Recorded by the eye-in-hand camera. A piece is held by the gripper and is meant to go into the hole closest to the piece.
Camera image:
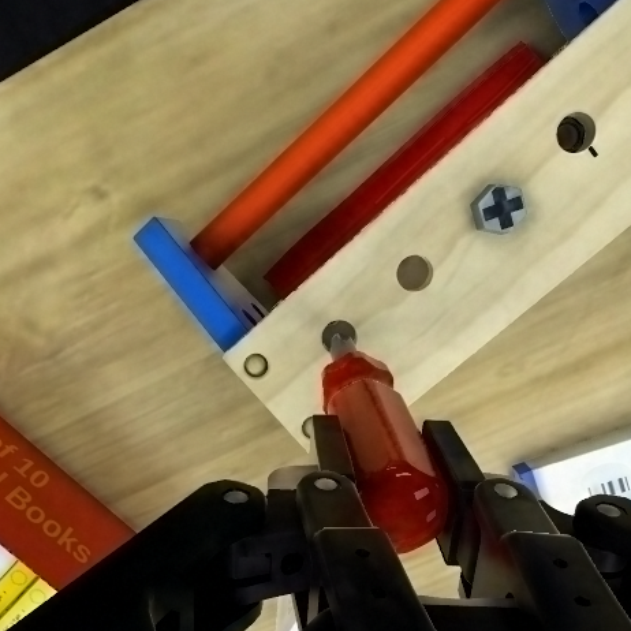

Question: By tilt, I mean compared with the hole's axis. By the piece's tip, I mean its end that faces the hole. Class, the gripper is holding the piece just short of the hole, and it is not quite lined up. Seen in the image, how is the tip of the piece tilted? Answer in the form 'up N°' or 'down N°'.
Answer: up 9°

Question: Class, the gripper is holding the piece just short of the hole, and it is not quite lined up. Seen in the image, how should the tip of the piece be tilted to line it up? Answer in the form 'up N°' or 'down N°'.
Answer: down 9°

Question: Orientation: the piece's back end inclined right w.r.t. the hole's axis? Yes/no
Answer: yes

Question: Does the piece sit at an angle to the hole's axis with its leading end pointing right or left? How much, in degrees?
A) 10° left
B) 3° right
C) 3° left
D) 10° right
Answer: C

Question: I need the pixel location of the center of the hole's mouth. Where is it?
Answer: [339, 337]

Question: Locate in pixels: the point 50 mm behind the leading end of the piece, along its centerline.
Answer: [353, 382]

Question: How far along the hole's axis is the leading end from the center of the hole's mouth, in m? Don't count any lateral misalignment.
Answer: Can't tell exactly from nearly end-on: probably 0.000 to 0.019 m. A look from the side would help.

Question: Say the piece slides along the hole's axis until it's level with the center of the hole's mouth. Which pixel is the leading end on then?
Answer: [338, 336]

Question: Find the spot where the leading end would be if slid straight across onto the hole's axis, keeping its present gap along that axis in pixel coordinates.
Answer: [339, 338]
